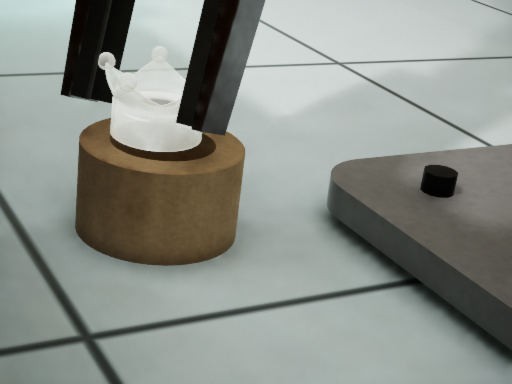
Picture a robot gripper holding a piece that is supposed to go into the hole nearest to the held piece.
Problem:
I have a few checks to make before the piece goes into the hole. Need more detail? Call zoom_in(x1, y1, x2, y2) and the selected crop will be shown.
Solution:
zoom_in(40, 0, 270, 230)
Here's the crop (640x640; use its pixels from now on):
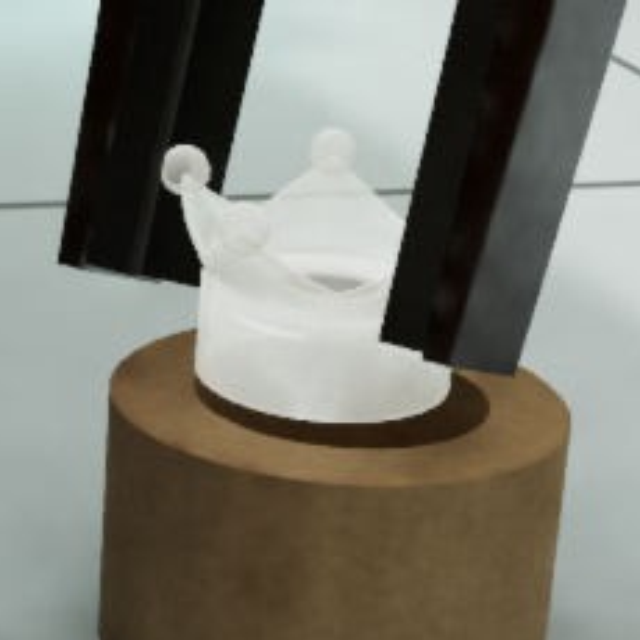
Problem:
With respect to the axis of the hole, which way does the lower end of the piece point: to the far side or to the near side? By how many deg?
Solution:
0°
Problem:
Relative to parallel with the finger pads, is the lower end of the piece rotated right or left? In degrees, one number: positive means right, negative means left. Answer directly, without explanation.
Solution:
-2
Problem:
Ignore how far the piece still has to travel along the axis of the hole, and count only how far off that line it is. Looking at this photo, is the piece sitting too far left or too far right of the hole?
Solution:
It's sitting too far left.
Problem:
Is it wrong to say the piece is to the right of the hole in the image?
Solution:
Yes
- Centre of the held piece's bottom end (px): (322, 376)
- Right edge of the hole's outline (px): (490, 406)
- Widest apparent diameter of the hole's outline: 296 px
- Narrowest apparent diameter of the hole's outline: 102 px
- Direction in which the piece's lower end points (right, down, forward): [-0.12, 0.91, 0.39]
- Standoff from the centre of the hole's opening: 2.9 mm
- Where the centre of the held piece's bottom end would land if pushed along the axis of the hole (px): (321, 394)
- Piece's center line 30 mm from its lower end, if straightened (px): (337, 186)
